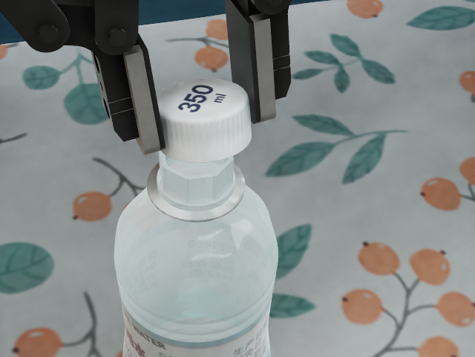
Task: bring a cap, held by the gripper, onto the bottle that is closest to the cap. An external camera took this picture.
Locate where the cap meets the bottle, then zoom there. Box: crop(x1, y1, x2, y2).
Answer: crop(100, 60, 260, 220)
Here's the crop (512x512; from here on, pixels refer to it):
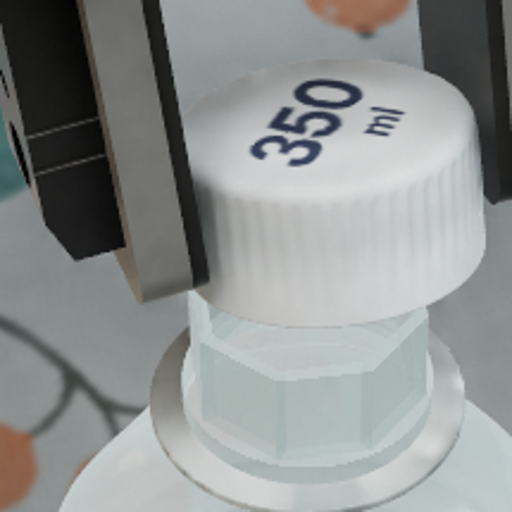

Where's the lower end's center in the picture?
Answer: [334, 253]

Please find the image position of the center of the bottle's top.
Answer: [306, 295]

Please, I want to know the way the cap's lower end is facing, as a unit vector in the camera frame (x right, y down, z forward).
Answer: [0.07, 0.85, 0.52]

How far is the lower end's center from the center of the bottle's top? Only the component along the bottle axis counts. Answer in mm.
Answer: 6 mm

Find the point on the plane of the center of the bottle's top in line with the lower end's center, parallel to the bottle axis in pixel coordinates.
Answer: [334, 299]

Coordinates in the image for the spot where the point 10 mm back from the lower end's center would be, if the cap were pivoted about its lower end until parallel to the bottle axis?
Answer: [334, 176]

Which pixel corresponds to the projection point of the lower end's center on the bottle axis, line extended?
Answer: [306, 249]

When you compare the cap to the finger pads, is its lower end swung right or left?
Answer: left

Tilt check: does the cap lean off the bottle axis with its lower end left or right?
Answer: right

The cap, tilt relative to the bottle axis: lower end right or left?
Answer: right

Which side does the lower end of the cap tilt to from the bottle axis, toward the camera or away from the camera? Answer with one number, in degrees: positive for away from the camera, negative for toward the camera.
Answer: -14
